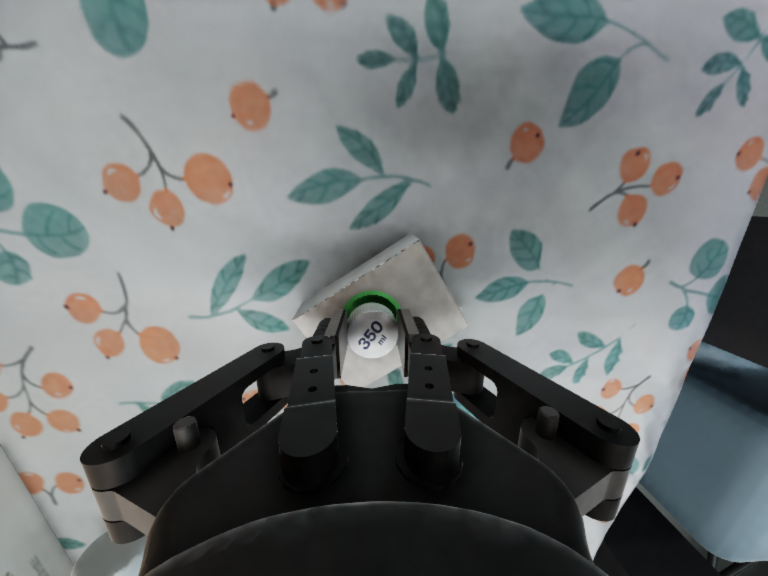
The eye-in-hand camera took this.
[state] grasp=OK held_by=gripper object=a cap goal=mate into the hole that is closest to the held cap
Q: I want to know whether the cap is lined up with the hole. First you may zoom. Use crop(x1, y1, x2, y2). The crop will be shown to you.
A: crop(320, 280, 420, 380)
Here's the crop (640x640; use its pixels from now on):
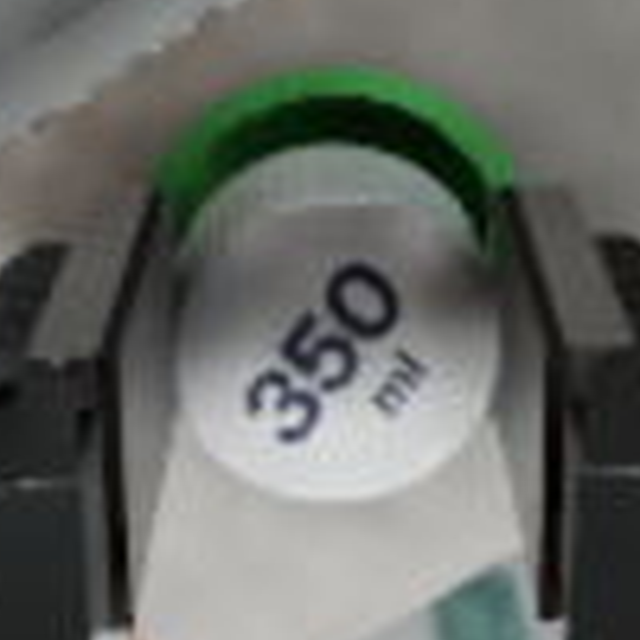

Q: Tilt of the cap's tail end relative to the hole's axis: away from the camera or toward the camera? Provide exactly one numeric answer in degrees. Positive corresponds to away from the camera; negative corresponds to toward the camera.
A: -2

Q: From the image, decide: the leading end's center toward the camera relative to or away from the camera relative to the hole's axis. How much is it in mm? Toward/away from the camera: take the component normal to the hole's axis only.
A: 3 mm away

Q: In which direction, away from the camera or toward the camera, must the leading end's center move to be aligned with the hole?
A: Toward
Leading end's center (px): (330, 290)
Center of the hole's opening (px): (332, 255)
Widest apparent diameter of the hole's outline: 340 px
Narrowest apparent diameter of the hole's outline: 309 px
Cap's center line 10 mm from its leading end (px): (335, 335)
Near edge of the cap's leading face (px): (316, 144)
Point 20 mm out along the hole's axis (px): (342, 354)
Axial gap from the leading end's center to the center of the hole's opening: 2 mm
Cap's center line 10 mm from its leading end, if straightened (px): (334, 339)
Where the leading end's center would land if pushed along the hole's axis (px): (329, 280)
